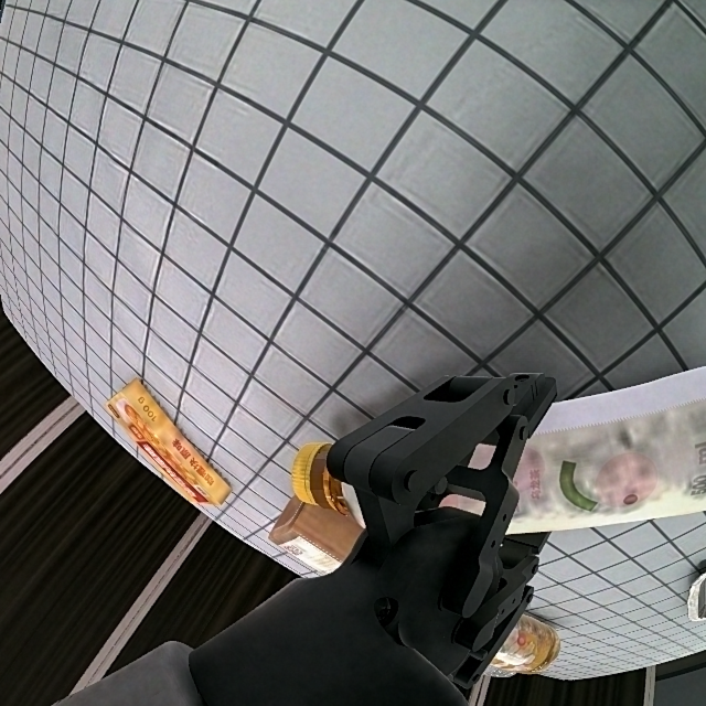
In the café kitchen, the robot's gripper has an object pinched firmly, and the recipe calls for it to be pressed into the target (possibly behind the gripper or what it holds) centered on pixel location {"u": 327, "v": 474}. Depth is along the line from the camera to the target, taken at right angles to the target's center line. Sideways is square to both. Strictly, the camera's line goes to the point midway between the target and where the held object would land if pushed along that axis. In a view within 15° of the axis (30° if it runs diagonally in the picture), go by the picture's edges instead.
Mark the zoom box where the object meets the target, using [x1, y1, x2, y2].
[240, 410, 370, 540]
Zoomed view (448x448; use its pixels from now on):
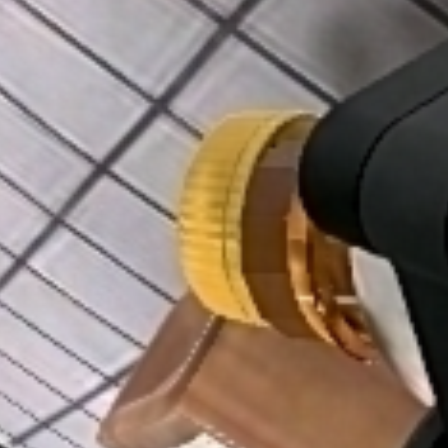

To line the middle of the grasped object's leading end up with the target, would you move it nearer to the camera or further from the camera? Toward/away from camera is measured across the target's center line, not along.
further

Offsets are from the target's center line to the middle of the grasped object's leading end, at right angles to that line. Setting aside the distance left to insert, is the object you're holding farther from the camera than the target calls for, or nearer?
Nearer

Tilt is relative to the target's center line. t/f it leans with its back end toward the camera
true

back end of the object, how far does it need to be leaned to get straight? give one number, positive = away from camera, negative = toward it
+4°

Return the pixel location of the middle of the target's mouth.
(301, 221)

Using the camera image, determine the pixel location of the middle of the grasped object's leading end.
(300, 238)

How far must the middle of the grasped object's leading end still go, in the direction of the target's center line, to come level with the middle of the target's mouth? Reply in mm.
7 mm

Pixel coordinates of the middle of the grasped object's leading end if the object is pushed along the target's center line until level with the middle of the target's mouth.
(266, 234)

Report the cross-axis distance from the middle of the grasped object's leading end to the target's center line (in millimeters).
11
